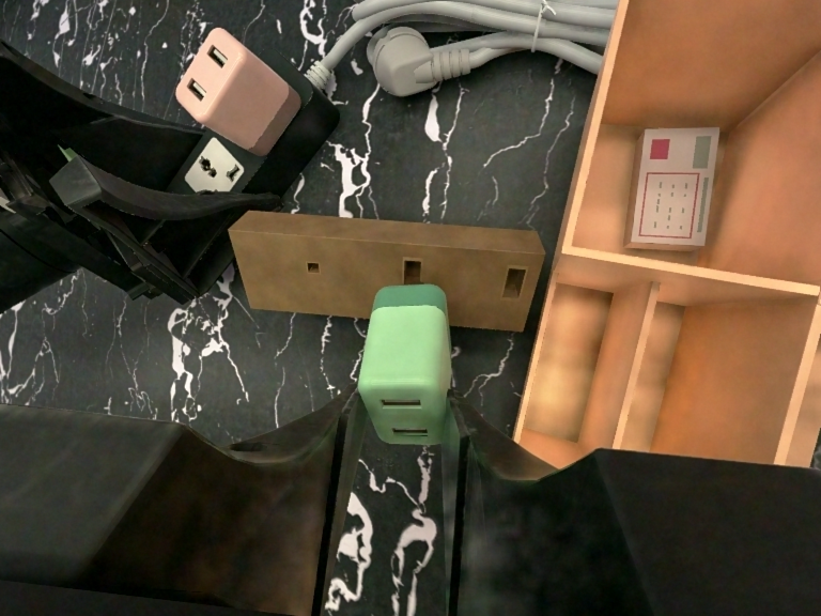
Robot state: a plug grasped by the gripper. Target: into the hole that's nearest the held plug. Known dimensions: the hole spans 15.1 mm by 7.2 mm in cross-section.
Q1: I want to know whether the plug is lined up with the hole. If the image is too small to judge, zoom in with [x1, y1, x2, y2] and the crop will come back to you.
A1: [340, 200, 500, 360]
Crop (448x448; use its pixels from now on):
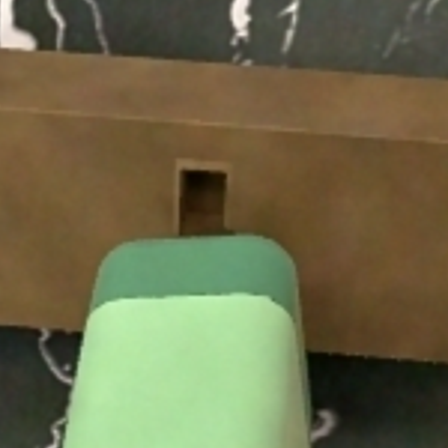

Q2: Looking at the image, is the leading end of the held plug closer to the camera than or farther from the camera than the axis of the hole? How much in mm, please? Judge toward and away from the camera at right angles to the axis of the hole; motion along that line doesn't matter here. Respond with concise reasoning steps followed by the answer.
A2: Leading end at (220, 260), hole at (201, 211)
Gap along the axis ≈ 4.0 mm
Pushed straight in, it lands at (222, 246)
Its miss has a component of 31.8 px farther from the camera
Scale that way ≈ 5.22 px/mm
Offset = 31.8 / 5.22 = 6.1 mm
Final answer: farther, 6.1 mm

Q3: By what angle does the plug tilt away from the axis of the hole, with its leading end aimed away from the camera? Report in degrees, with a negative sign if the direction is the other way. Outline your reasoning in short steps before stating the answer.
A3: If it were straight, the plug would be seen about 35° from end-on
It's seen about 42° from end-on
Its tail end leans 42 - 35 = 7° farther from the camera, so its leading end points closer to the camera
Final answer: -7

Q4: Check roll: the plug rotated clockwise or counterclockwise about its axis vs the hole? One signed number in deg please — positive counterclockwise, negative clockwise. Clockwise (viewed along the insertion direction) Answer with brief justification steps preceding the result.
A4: Across its leading end, its midline runs from (200, 261) to (240, 260)
Matched to the hole, that would run from (200, 259) to (240, 262)
So it's rolled about 10° counterclockwise
Final answer: +10

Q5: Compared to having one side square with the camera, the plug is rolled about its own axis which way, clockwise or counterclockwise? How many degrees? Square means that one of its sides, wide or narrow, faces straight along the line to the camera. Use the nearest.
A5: counterclockwise, 12°

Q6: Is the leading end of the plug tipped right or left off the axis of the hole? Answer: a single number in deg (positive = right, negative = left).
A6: -1
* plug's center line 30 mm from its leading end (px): (204, 407)
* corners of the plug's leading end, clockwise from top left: (194, 227), (234, 225), (245, 292), (207, 294)
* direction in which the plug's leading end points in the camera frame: [0.09, -0.70, 0.71]
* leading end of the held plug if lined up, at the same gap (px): (199, 225)
